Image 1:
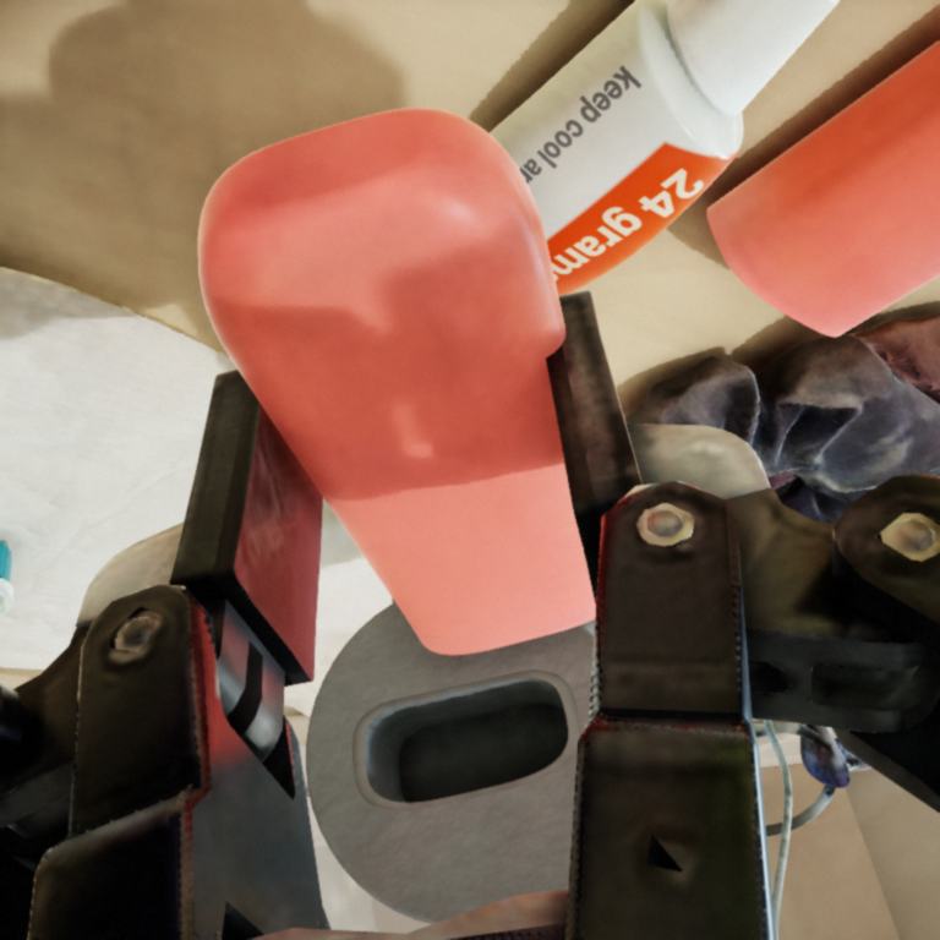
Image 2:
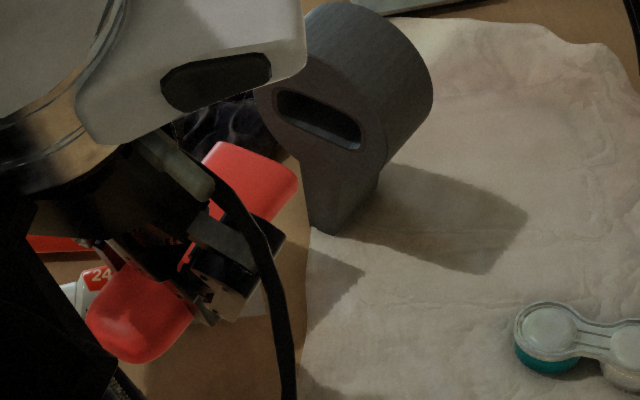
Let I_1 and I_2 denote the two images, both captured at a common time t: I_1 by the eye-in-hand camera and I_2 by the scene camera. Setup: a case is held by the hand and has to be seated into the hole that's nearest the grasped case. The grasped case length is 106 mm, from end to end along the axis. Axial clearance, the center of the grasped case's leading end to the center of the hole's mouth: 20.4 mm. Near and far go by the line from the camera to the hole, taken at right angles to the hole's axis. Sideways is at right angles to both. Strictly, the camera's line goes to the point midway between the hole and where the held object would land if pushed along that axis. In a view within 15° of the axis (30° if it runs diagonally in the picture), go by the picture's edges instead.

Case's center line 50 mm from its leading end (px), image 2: [191, 247]
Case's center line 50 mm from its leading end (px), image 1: [461, 467]
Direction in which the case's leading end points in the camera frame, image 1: [0.22, 0.49, 0.84]
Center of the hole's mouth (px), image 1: [464, 740]
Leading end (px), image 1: [518, 595]
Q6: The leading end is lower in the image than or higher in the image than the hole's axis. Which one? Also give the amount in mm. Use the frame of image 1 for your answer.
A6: Higher, 23.9 mm
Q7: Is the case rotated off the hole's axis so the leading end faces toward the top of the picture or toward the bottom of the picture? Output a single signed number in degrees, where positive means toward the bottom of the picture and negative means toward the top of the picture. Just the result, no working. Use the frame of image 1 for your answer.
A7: 5
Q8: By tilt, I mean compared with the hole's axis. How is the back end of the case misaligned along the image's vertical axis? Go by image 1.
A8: Tilted up
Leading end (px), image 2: [257, 165]
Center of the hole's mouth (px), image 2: [318, 118]
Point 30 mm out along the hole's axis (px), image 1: [434, 714]
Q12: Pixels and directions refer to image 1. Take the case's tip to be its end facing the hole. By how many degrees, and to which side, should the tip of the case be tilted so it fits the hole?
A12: 2° to the left
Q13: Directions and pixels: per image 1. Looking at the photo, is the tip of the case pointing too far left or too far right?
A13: It's pointing too far right.
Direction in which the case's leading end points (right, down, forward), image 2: [0.53, -0.69, 0.50]
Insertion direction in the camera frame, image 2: [0.55, -0.62, 0.56]
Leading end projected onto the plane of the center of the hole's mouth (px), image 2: [284, 137]
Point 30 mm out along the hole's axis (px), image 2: [277, 161]
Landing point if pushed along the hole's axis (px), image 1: [530, 623]
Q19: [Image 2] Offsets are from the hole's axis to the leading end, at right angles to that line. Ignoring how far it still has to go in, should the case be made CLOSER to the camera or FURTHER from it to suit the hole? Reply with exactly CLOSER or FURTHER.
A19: CLOSER
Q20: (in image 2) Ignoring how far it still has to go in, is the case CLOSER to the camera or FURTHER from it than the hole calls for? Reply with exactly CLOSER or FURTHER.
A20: FURTHER
